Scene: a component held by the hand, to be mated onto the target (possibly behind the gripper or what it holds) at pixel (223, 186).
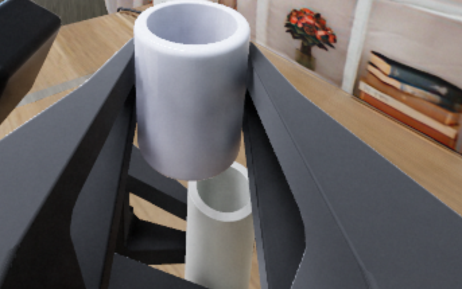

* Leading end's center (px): [188, 137]
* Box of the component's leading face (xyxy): [137, 103, 240, 183]
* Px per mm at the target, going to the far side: 2.4
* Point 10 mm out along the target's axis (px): [224, 165]
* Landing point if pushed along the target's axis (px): [186, 202]

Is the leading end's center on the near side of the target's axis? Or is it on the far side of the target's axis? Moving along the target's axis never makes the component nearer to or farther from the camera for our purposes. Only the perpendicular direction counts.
Near side
